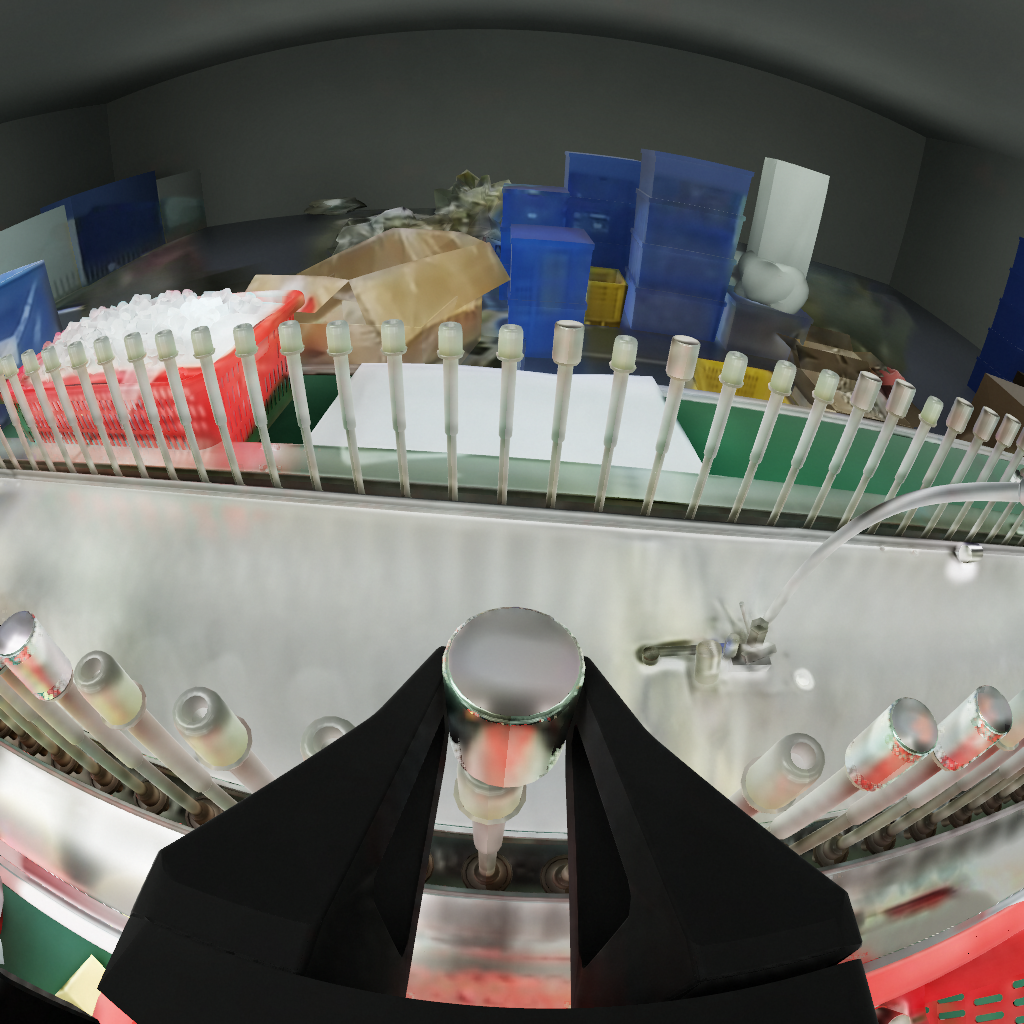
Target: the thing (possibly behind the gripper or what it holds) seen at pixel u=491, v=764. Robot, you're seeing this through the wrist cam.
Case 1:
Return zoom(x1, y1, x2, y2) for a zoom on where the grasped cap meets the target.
zoom(370, 570, 690, 890)
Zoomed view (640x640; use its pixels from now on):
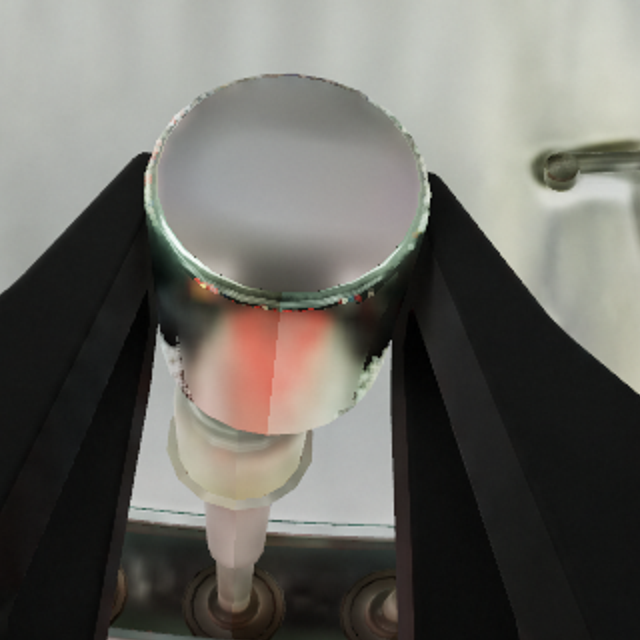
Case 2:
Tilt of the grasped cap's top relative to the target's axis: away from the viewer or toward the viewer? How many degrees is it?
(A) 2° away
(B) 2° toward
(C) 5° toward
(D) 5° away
A
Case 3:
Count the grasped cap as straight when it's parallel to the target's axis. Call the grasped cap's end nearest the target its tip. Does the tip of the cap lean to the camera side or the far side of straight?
It leans to the camera side, by 2°.
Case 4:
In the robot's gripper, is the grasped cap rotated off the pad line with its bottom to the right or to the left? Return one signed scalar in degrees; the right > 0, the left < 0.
0
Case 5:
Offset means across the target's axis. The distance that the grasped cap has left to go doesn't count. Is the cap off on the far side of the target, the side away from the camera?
No
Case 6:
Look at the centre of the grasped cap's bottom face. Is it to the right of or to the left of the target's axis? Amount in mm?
3.4 mm right
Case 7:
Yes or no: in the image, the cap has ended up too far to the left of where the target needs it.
No
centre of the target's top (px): (242, 388)
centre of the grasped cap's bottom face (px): (274, 331)
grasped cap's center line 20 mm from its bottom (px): (282, 245)
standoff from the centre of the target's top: 36.5 mm
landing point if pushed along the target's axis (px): (262, 428)
